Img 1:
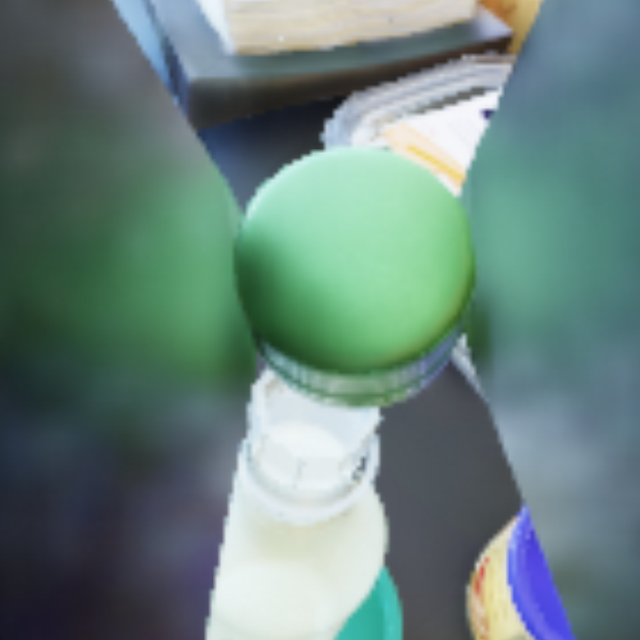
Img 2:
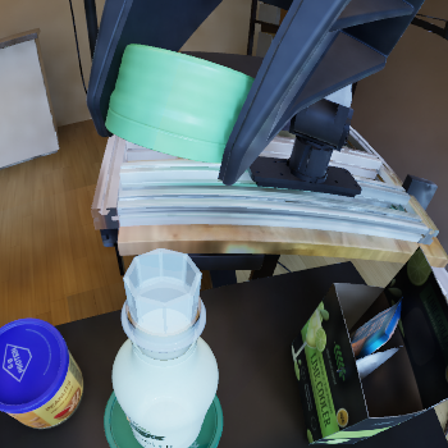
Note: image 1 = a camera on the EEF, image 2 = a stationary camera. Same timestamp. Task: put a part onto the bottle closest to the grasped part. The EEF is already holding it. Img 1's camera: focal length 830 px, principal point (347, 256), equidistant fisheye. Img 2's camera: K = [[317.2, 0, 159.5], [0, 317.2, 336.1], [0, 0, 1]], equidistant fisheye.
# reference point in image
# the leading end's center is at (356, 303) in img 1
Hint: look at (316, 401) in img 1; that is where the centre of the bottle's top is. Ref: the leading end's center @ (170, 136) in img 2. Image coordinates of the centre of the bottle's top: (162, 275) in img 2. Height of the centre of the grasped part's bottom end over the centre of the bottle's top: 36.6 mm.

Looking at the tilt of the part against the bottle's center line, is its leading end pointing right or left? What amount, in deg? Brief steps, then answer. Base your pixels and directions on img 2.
Leading end at (170, 136)
10 mm back along its center line: (185, 90)
If it were straight, that would be at (170, 90)
The difference has a component of 15.5 px right
At about 5.59 px/mm, that's 15.5 / 5.59 = 2.8 mm
Its rear end leans asin(2.8 / 10) = 16° that way, so its leading end points left
Answer: left, 16 degrees

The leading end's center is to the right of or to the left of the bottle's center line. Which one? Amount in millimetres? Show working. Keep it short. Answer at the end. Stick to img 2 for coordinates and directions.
Leading end at (170, 136), bottle at (162, 275)
Gap along the axis ≈ 36.6 mm
Pushed straight on, it lands at (170, 261)
Its miss has a component of 8.5 px right
Scale that way ≈ 3.74 px/mm
Offset = 8.5 / 3.74 = 2.3 mm
Answer: right, 2.3 mm

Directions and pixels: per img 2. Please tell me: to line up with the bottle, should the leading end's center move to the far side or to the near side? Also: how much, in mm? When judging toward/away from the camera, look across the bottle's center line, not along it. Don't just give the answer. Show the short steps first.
Img 2: leading end at (170, 136), bottle at (162, 275)
Img 1: leading end at (356, 303), bottle at (316, 401)
Let g be the gap along the axis, d the offset away from img 2's camera, and s the offset to the right in img 2
s ≈ 2.3 mm
In img 2 it looks 27.6 mm out along the axis: 0.65 g + 0.76 d - 0.02 s = 27.6
In img 1 it looks 12.4 mm out along the axis: 0.47 g - 0.66 d - 0.58 s = 12.4
Solving: g = 36.5 mm, d = 5.2 mm
Answer: near side, 5.2 mm

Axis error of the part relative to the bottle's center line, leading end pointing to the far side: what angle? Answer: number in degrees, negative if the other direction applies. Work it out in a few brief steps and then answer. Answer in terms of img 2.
If it were straight, the part would be seen about 65° from end-on
It's seen about 76° from end-on
Its rear end leans 76 - 65 = 11° to the far side, so its leading end points to the near side
Answer: -11

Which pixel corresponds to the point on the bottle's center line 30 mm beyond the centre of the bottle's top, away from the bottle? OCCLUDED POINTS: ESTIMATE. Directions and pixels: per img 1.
(343, 295)

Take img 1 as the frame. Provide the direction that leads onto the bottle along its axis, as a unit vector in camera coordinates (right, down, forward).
[-0.14, 0.60, 0.79]

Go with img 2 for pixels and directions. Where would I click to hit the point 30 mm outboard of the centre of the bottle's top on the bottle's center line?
(159, 177)

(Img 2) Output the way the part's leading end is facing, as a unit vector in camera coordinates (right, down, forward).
[-0.26, 0.61, 0.75]

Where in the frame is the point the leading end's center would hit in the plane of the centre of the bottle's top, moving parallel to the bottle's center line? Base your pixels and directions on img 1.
(320, 434)
